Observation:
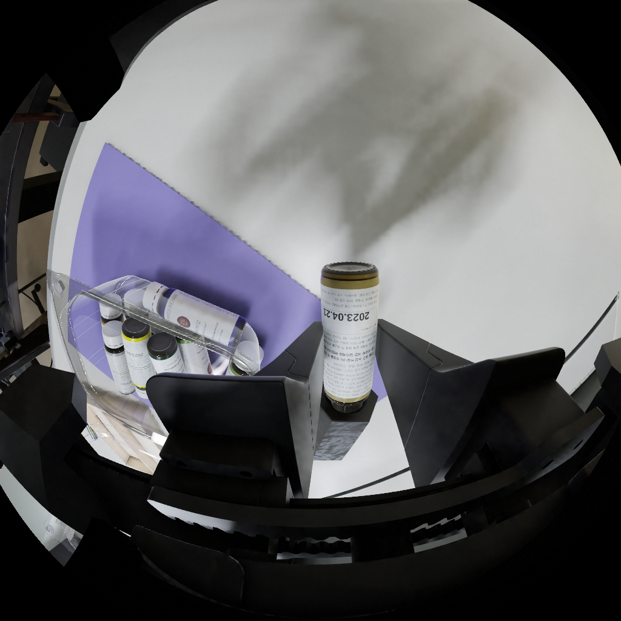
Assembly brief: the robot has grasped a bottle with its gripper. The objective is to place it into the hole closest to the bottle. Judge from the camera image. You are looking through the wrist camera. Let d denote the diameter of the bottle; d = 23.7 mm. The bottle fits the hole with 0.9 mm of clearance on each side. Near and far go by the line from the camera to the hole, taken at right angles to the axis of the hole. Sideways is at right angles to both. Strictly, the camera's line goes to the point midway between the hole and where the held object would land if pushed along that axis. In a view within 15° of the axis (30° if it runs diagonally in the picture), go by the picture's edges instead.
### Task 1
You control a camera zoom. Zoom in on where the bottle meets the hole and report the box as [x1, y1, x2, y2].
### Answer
[270, 200, 550, 480]
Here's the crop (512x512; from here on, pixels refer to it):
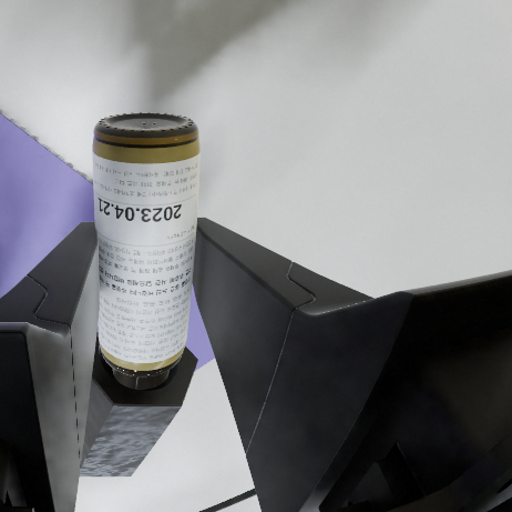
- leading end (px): [141, 369]
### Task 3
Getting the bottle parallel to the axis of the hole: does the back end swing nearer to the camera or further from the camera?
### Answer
nearer
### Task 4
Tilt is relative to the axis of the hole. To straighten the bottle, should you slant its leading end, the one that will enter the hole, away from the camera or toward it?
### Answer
away
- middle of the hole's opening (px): [138, 357]
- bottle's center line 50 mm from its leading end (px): [145, 206]
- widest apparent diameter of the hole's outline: 82 px
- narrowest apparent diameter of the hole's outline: 60 px
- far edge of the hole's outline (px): [151, 331]
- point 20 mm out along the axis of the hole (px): [160, 311]
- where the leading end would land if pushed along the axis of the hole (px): [135, 380]
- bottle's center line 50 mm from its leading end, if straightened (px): [207, 227]
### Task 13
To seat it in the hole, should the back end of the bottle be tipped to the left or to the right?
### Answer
right
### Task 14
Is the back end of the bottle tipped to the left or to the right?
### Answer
left
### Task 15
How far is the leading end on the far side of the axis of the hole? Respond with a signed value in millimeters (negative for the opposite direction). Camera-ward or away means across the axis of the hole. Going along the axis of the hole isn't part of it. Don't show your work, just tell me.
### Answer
-9.1
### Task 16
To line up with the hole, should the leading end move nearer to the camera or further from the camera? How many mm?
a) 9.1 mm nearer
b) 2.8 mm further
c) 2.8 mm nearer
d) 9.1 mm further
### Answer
d
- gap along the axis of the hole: 5.0 mm
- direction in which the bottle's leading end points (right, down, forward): [0.05, 0.93, 0.37]
